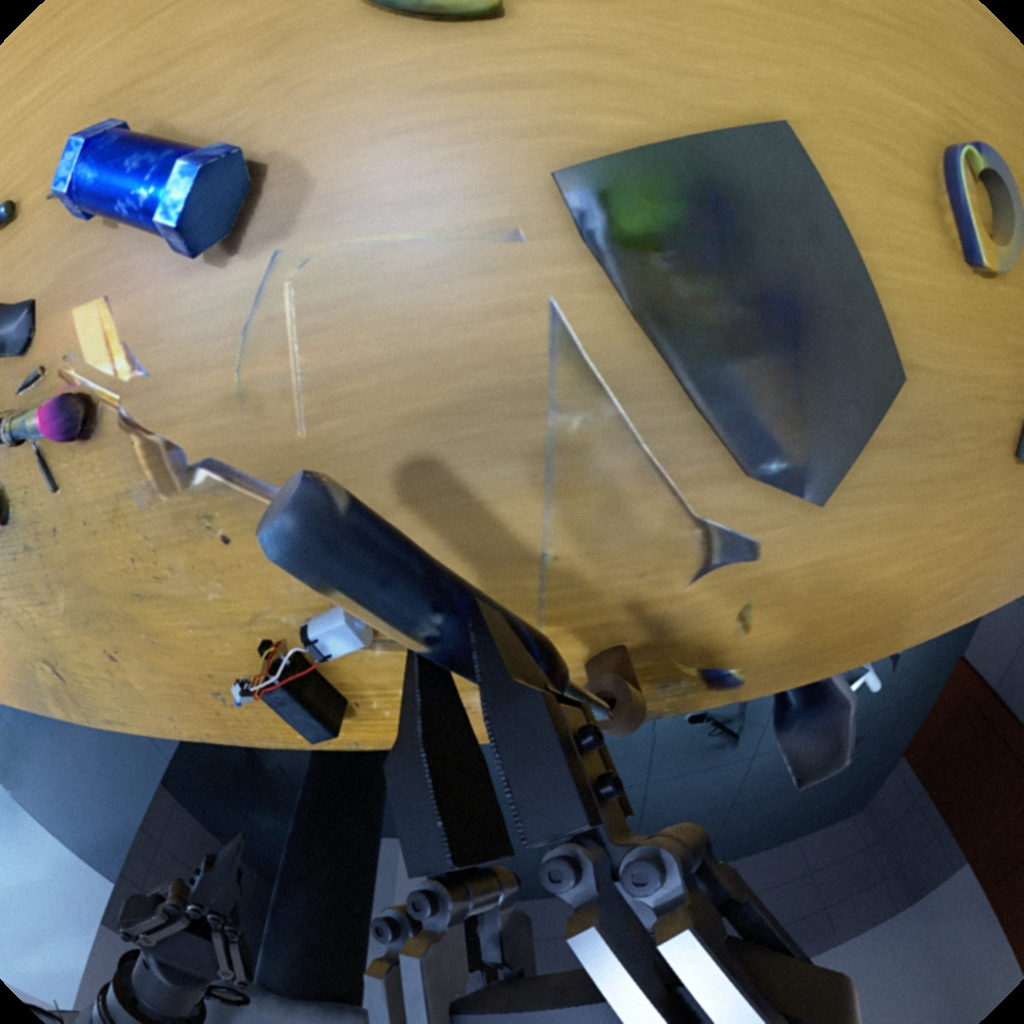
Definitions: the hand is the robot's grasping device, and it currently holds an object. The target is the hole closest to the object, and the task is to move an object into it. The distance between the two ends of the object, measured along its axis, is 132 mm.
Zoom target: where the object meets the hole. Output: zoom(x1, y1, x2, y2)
zoom(560, 660, 670, 770)
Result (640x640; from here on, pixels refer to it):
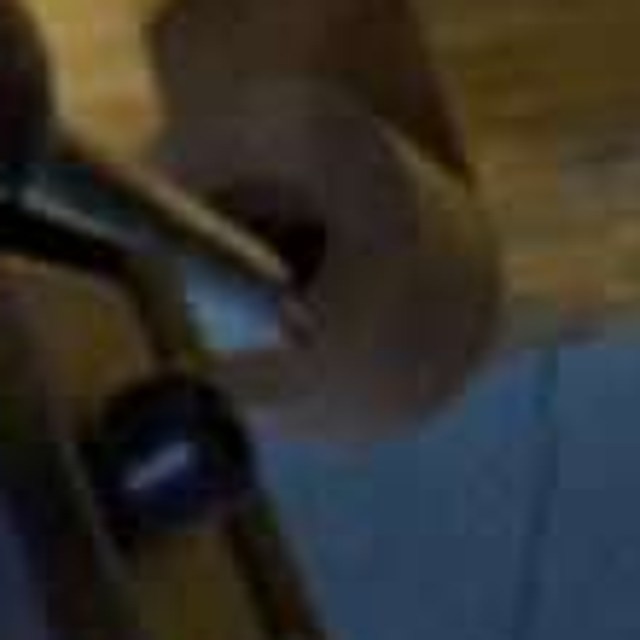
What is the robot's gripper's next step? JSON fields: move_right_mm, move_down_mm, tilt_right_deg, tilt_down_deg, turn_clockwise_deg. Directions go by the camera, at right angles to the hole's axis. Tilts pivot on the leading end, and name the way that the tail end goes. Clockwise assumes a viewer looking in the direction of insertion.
{"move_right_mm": -3.8, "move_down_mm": -7.4, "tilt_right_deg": 9, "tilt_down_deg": 7, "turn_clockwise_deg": 0}
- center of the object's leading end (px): [307, 337]
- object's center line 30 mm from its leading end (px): [44, 190]
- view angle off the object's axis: 33°
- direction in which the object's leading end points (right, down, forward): [0.62, 0.57, 0.54]
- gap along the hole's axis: 2.4 mm
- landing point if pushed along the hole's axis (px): [320, 343]
